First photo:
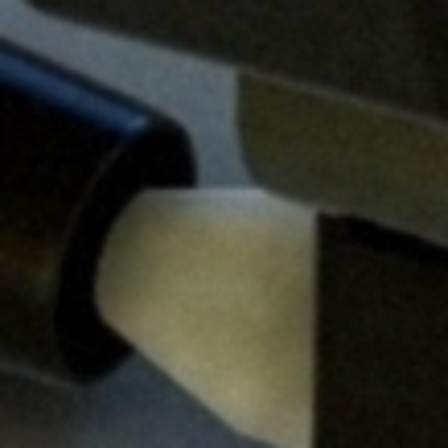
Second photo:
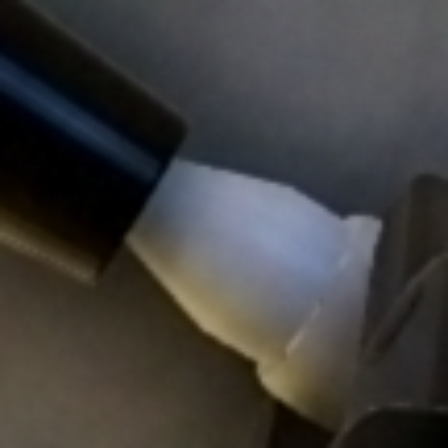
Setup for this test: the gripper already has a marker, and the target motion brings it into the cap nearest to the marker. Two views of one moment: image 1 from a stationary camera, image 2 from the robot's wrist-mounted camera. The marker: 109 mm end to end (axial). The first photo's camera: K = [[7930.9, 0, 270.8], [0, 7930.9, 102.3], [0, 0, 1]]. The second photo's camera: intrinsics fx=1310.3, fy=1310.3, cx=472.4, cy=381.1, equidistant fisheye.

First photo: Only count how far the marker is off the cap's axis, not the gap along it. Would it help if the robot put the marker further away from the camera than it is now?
No
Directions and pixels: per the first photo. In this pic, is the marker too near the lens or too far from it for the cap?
Too far
